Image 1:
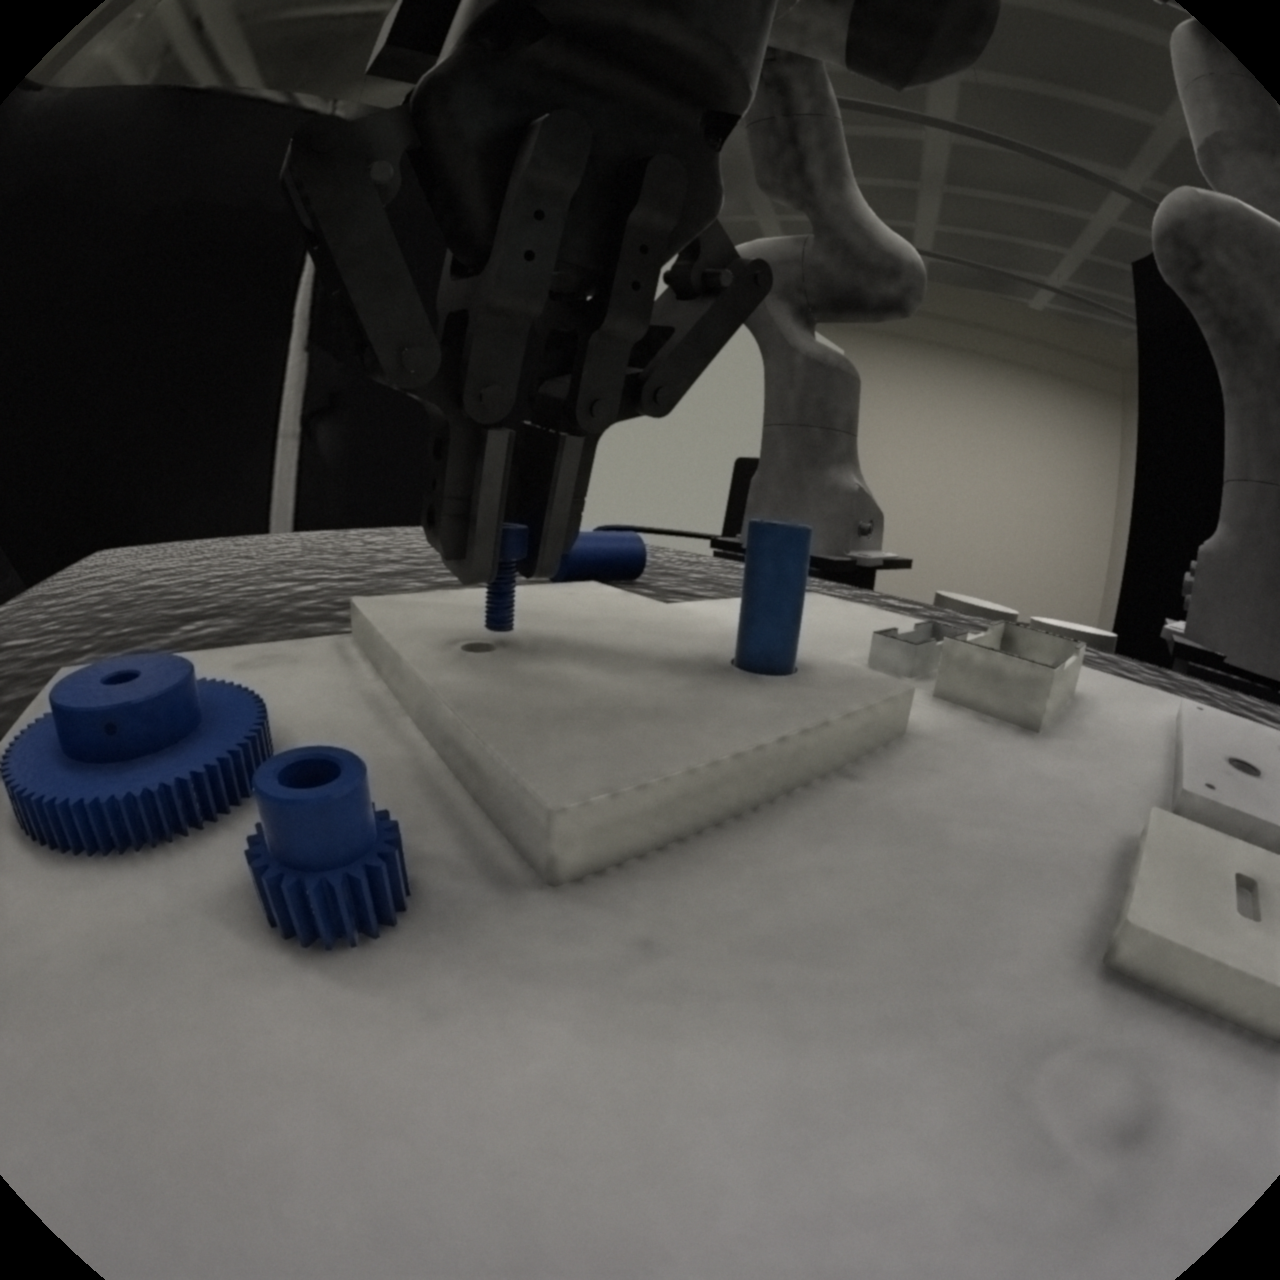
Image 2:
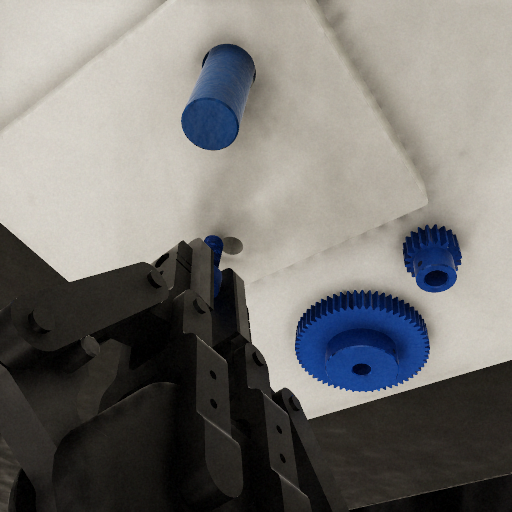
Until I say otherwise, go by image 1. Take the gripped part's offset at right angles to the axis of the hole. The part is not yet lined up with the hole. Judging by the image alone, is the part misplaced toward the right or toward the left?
Toward the right
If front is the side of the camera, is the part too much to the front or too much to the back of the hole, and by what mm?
Too much to the back, 5.3 mm.
